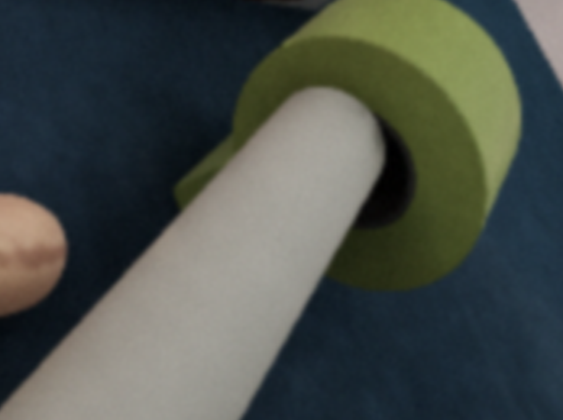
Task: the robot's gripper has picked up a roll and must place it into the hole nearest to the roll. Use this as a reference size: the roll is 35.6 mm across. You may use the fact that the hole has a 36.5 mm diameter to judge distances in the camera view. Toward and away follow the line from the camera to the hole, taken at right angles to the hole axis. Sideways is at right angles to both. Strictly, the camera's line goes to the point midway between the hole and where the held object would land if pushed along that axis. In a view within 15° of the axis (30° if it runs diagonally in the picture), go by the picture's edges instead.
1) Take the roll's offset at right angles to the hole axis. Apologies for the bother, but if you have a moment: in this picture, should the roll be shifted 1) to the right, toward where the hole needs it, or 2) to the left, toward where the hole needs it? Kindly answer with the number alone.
1
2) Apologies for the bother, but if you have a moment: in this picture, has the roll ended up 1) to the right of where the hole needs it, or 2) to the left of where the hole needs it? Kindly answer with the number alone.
2
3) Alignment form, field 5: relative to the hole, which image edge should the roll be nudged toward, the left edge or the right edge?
Right edge
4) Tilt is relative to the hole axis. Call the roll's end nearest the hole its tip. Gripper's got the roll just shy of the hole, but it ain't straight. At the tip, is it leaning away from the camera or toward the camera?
Away
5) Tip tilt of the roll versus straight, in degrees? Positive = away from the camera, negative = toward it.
+5°
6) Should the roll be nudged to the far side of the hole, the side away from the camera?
Yes
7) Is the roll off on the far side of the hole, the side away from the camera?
No
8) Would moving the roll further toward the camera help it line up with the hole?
No
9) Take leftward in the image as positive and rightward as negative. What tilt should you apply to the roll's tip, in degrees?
-2°
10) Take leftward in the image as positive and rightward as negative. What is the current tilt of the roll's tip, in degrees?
2°
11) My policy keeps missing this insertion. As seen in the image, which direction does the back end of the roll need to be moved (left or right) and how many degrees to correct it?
Left, 2 degrees
